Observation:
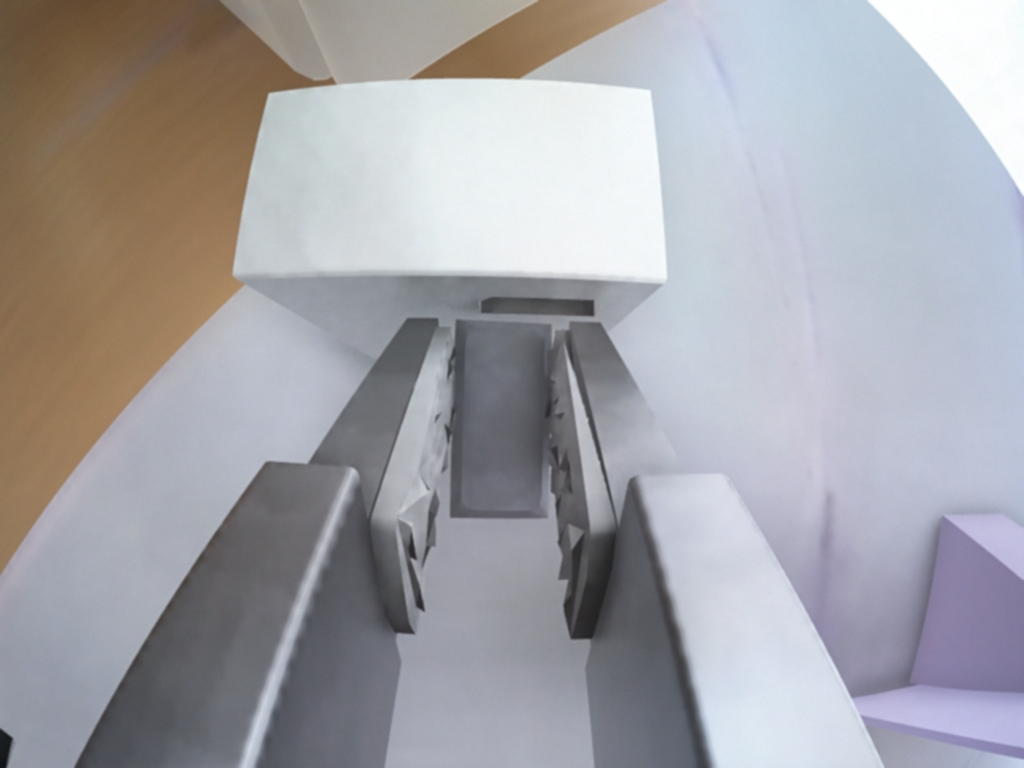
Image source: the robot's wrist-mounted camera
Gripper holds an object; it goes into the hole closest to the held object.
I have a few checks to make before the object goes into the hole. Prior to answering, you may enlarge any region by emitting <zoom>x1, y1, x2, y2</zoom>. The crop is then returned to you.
<zoom>330, 270, 650, 590</zoom>
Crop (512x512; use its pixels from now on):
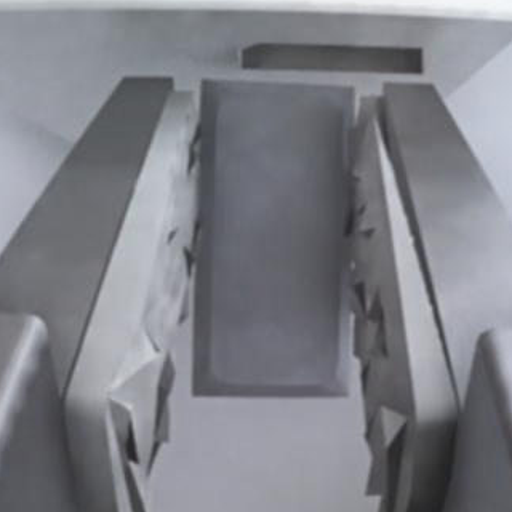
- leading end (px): (277, 85)
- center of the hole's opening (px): (337, 59)
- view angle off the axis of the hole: 76°
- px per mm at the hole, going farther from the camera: 2.6
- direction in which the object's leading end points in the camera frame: [0.02, -0.99, 0.10]
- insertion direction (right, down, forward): [0.02, -1.00, 0.09]
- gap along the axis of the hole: 2.1 mm
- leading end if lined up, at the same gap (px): (337, 81)
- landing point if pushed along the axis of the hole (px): (277, 63)
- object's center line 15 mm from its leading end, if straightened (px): (273, 248)
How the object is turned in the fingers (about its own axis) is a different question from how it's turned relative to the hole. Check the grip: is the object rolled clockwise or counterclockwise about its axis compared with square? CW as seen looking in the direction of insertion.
clockwise
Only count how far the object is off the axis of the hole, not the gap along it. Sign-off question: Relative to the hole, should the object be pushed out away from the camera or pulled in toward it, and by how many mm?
In toward the camera, 2.2 mm
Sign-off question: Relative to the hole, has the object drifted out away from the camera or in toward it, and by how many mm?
Out away from the camera, 2.2 mm
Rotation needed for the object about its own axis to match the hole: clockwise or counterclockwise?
counterclockwise
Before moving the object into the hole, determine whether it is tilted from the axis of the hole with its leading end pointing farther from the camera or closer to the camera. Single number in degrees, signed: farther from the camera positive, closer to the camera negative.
1
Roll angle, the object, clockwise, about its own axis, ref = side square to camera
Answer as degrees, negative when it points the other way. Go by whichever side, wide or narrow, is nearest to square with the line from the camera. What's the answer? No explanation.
7
